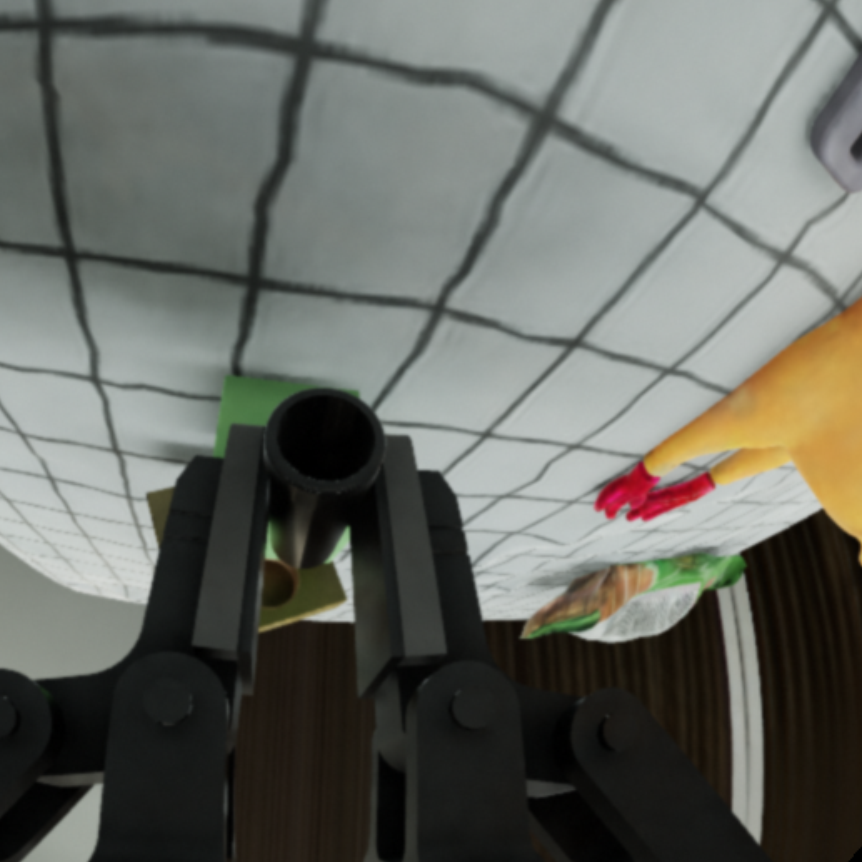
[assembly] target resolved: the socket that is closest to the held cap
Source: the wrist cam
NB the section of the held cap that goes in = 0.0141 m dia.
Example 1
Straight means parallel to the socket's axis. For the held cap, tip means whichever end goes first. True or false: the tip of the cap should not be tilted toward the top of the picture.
False
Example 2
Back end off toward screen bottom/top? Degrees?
Toward screen top, 2°
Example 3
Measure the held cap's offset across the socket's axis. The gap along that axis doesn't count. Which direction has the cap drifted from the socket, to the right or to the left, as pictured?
It has drifted to the right.
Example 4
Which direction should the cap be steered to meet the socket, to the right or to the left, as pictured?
It should be steered to the left.
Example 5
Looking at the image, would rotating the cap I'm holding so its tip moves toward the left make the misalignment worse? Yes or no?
No
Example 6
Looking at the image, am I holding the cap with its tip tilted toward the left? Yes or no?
No
